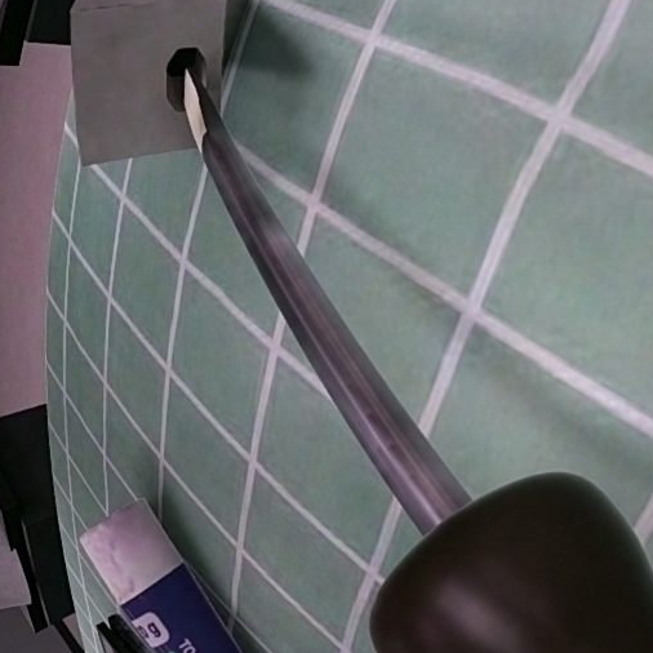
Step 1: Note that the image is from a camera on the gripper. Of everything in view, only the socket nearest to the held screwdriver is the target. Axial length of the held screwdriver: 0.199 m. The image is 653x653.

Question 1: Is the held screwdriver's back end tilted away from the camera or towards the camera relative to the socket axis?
Away
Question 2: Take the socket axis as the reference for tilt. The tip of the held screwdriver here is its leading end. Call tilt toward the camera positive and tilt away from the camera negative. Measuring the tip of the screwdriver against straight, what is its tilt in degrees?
+4°
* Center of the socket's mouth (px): (186, 80)
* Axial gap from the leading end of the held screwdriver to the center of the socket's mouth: 3 mm
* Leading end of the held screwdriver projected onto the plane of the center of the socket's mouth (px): (185, 81)
